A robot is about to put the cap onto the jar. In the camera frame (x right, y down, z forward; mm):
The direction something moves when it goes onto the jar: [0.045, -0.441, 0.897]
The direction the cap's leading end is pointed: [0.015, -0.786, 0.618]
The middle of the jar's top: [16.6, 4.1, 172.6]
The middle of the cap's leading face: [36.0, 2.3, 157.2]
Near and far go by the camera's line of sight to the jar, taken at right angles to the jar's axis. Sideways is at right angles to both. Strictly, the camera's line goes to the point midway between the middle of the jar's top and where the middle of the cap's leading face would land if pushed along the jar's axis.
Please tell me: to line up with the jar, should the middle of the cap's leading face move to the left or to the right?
Left
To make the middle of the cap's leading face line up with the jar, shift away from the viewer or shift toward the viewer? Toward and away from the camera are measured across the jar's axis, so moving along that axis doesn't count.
Away
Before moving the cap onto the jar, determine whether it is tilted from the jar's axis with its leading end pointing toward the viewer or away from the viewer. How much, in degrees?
Toward, 25 deg
